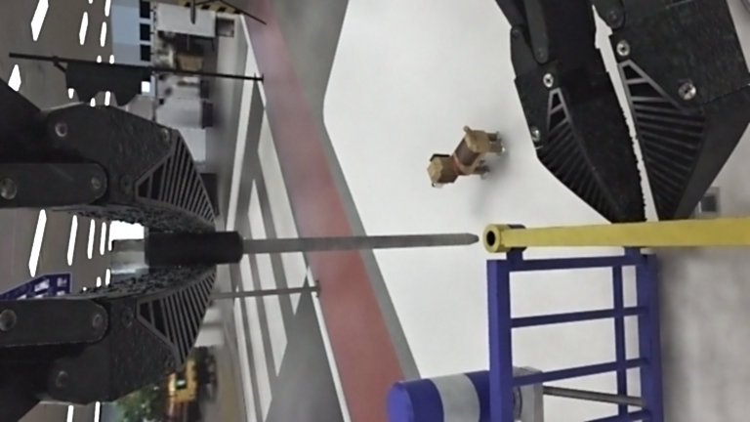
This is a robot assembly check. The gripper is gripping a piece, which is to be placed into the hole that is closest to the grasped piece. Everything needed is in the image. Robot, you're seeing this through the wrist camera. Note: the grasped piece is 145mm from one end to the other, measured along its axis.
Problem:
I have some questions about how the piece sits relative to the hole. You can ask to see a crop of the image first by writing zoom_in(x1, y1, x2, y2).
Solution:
zoom_in(410, 180, 510, 280)
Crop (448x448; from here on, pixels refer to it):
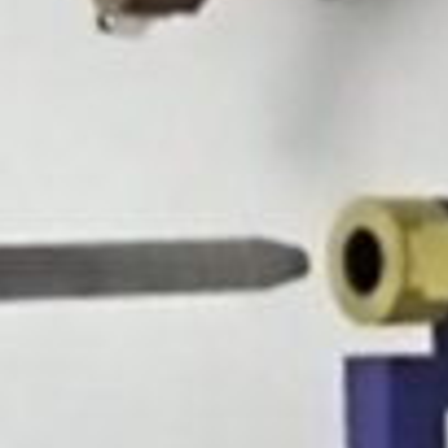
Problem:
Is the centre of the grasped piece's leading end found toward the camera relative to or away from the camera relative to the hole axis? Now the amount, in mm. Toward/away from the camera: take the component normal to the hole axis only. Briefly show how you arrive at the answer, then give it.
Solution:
Leading end at [301, 262], hole at [362, 261]
Gap along the axis ≈ 6.5 mm
Pushed straight in, it lands at [352, 261]
Its miss has a component of 9.6 px away from the camera
Scale that way ≈ 5.61 px/mm
Offset = 9.6 / 5.61 = 1.7 mm
Answer: Away, 1.7 mm
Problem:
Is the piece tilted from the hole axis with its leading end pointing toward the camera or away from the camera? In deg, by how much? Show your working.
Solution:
If it were straight, the piece would be seen about 56° from end-on
It's seen about 56° from end-on
Its tail end leans 56 - 56 = 0°
Answer: 0°
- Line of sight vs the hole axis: 54°
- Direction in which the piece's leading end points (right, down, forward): [0.92, -0.01, 0.39]
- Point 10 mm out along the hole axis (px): [283, 263]
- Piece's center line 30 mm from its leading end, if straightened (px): [52, 268]
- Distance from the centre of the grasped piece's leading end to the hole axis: 1.7 mm
